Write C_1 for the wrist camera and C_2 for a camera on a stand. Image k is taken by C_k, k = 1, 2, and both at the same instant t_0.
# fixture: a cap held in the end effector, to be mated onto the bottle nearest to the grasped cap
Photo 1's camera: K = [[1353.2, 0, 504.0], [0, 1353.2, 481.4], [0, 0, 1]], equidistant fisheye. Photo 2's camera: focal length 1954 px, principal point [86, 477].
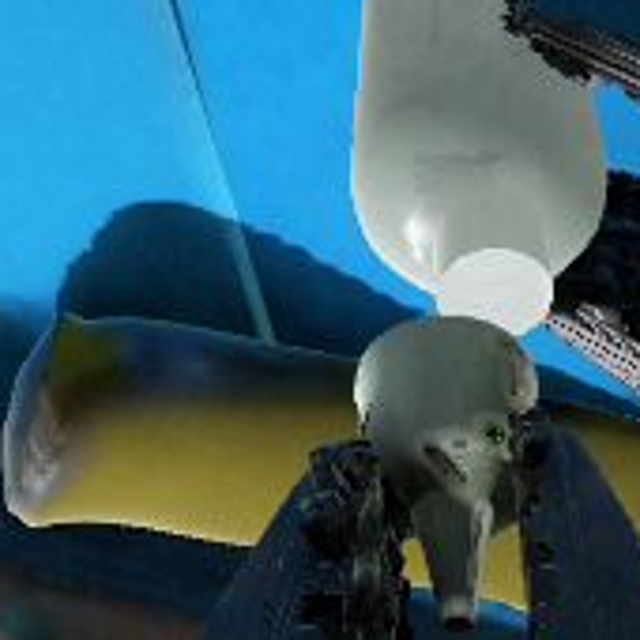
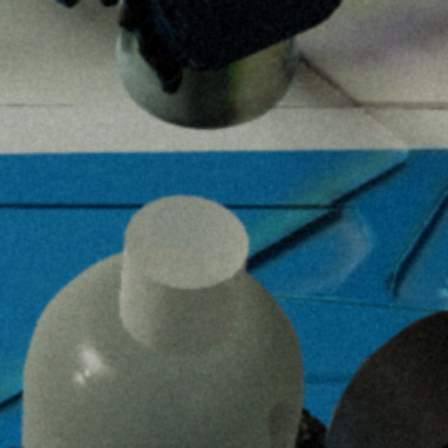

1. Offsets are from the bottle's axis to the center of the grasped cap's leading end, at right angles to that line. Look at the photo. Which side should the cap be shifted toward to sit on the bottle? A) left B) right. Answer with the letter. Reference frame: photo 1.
B
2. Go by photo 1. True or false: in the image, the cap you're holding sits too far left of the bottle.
True
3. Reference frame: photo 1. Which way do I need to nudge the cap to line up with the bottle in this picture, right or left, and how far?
Right, 5 mm
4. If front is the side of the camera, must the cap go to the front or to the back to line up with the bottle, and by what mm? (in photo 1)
To the back, 4 mm.
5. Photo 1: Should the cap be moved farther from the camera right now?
Yes
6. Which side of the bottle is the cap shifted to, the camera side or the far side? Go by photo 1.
The camera side, 4 mm.
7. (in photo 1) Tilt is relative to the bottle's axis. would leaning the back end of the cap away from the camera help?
no
